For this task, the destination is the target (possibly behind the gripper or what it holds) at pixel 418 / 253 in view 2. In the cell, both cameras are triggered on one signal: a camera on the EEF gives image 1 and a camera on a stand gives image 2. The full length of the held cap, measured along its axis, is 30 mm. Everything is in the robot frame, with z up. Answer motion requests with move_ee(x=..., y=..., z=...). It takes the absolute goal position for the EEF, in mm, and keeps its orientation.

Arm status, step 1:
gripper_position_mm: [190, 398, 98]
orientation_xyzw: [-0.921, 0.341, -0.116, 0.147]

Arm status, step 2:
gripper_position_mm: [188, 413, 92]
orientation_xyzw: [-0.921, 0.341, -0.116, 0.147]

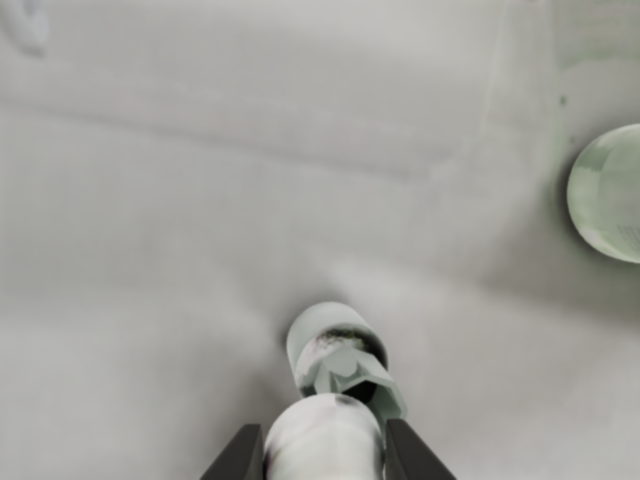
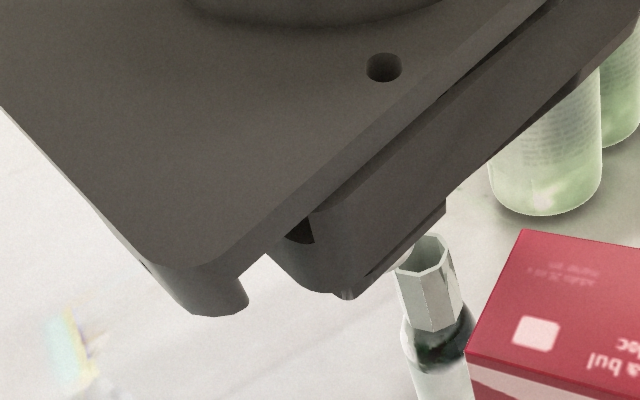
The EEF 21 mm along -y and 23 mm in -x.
move_ee(x=165, y=392, z=92)
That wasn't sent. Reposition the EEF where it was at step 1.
move_ee(x=190, y=398, z=98)
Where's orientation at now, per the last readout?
[-0.921, 0.341, -0.116, 0.147]
